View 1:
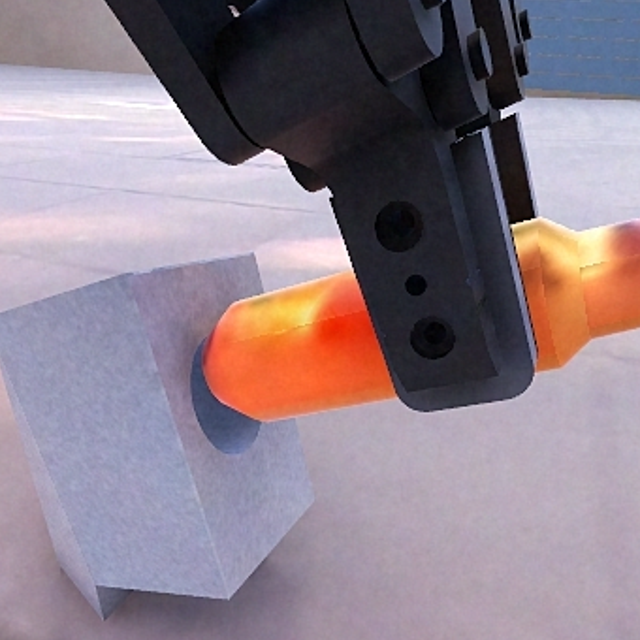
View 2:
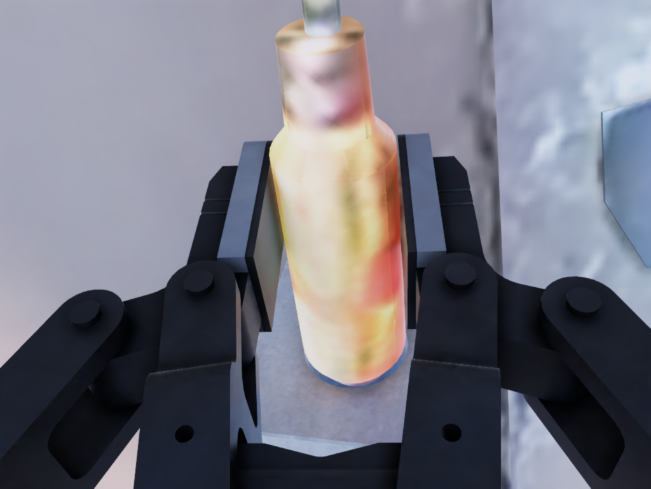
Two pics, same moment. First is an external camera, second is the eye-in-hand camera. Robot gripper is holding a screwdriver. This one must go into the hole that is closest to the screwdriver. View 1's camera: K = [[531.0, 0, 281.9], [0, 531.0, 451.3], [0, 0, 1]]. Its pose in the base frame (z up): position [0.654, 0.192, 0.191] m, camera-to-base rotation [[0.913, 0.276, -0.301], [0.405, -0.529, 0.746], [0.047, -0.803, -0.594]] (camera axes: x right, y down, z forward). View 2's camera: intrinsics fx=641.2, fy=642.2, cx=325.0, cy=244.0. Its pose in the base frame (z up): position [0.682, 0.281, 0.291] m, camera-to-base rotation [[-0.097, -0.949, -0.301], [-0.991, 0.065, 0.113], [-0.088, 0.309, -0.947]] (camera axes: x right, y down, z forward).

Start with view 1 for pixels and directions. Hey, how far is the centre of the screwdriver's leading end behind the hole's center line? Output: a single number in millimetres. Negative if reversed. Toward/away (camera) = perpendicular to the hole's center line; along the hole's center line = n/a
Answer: -3

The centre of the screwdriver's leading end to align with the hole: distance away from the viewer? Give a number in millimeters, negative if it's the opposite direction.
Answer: 3

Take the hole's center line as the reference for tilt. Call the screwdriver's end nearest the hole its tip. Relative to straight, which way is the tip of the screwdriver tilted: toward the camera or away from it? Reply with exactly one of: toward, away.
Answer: away

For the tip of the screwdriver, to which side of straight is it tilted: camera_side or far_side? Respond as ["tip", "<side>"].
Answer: ["tip", "far_side"]
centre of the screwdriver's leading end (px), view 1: (226, 368)
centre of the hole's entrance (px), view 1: (230, 394)
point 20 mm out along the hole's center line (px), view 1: (299, 384)
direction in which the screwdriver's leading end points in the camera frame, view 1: [-0.83, 0.08, 0.55]
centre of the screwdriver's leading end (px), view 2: (356, 358)
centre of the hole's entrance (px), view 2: (355, 344)
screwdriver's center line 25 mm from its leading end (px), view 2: (350, 298)
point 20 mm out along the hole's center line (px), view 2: (348, 295)
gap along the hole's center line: 2 mm
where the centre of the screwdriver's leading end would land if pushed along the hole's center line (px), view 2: (357, 363)
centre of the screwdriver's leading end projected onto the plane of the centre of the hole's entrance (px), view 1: (218, 369)

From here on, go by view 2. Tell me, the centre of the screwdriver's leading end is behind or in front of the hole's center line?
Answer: in front

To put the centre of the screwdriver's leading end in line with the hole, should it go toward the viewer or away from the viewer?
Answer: away
